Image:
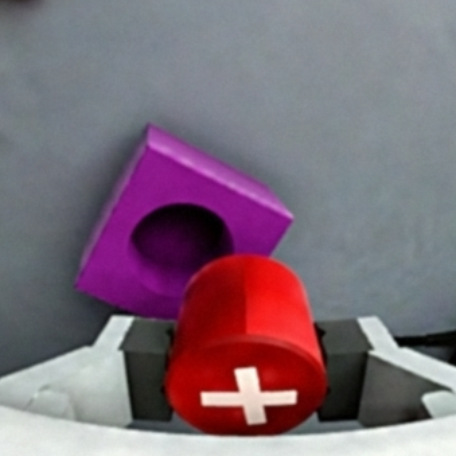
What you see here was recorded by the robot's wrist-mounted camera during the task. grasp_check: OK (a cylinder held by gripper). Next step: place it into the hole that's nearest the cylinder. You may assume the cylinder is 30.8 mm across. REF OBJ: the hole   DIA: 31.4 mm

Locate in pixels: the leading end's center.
(244, 306)

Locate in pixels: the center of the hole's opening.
(181, 252)

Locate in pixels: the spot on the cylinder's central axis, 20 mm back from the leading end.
(245, 360)

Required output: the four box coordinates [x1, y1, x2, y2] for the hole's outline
[127, 203, 233, 296]

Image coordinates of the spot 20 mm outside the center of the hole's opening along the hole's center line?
(188, 290)

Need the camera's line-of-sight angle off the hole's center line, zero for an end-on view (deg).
29

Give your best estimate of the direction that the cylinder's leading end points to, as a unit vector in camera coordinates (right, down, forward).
[0.01, -0.25, 0.97]

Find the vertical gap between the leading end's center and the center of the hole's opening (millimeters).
24.7

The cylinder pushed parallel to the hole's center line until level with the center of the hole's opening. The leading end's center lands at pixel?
(226, 259)

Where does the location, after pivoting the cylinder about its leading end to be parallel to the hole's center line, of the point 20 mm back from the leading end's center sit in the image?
(265, 359)

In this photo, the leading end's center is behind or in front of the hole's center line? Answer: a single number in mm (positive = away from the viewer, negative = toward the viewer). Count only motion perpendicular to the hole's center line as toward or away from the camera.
6.3

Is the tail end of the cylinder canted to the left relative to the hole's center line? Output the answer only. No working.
yes

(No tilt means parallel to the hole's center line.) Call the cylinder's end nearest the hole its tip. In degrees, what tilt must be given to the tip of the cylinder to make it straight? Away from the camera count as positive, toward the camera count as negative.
-3°

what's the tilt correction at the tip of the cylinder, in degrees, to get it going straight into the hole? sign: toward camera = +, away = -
+3°
